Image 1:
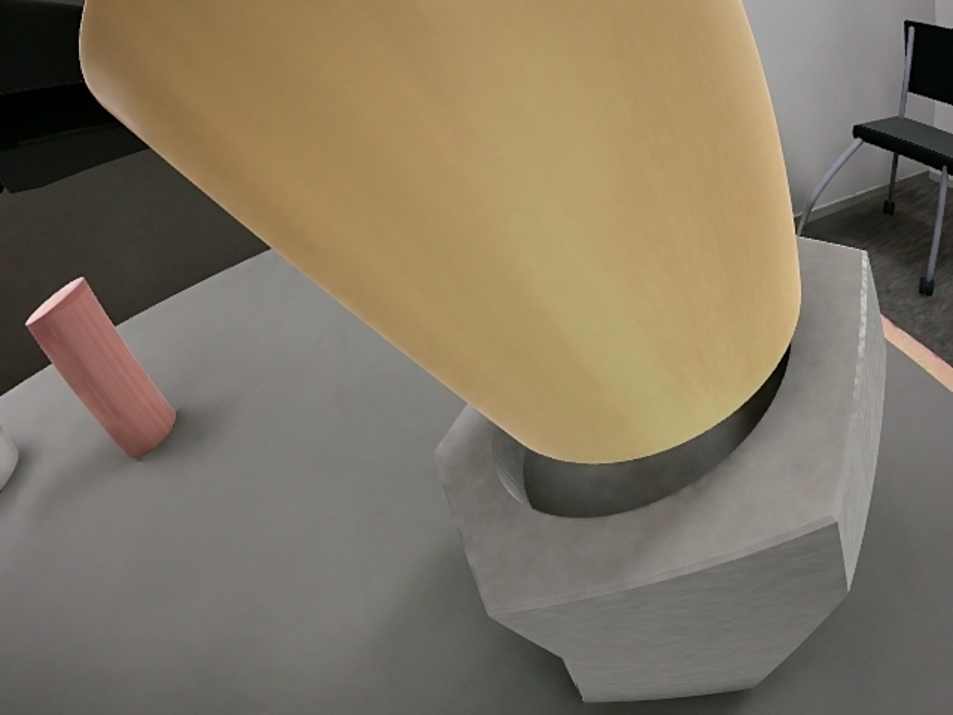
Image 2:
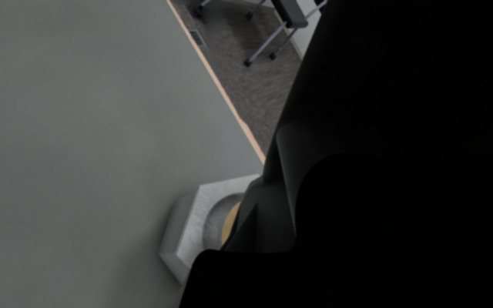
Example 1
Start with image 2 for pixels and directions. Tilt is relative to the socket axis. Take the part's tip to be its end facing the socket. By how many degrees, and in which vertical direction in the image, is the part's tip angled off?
3° up
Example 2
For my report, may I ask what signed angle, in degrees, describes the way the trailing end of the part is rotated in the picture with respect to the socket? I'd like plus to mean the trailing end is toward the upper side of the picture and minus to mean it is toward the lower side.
-3°
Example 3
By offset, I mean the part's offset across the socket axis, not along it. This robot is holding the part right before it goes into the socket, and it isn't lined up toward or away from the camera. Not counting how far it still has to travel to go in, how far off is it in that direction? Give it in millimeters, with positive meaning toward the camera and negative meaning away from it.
-7.8 mm
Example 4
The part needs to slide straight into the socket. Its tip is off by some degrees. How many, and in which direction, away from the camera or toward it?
5 degrees, toward the camera.
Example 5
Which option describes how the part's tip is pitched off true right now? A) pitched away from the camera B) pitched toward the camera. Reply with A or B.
B
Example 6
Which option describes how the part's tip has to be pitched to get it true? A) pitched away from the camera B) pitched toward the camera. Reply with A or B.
A
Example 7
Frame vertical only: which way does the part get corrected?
Toward the top
